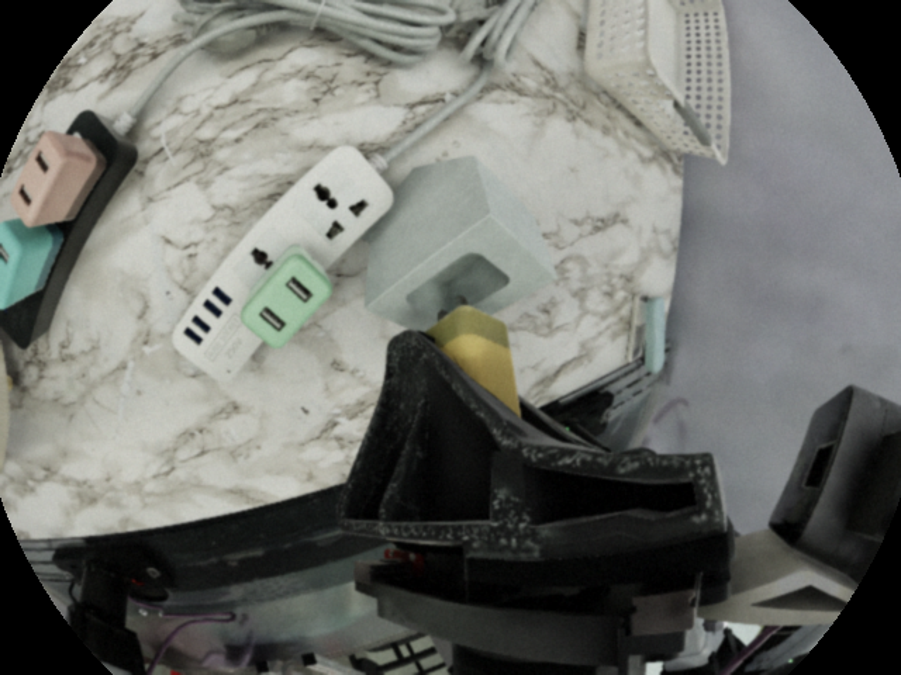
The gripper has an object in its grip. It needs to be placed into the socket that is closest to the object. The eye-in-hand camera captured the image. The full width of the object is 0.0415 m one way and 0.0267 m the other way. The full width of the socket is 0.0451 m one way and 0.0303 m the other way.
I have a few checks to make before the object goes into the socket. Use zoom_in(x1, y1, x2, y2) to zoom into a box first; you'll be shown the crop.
zoom_in(330, 190, 540, 400)
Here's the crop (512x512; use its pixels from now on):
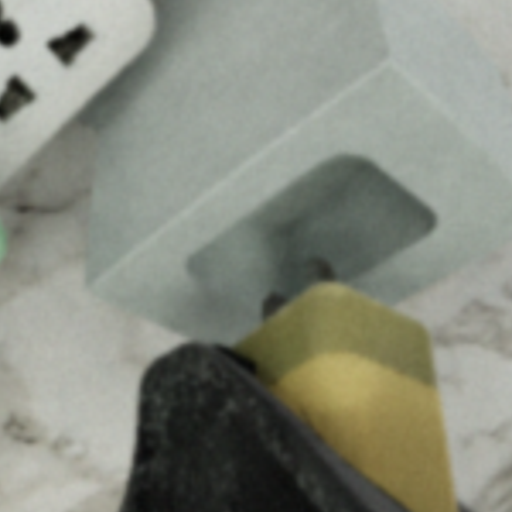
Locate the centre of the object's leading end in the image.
[297, 279]
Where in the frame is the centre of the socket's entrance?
[309, 245]
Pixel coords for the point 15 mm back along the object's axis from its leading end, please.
[302, 348]
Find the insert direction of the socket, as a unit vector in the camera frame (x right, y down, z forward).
[-0.08, -0.86, 0.51]
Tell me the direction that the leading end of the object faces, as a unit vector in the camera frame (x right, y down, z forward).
[-0.05, -0.85, 0.52]
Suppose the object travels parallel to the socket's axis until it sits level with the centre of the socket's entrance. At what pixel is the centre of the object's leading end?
[293, 244]
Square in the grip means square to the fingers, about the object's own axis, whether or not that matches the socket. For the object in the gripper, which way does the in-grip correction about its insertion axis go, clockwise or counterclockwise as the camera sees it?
clockwise
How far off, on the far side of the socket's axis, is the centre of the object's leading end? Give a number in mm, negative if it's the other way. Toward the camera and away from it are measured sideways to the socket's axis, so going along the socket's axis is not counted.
-0.7
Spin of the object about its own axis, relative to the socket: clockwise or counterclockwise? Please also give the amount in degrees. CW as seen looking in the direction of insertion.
7° counterclockwise
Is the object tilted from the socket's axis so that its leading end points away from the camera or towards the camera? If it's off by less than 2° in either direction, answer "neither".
neither
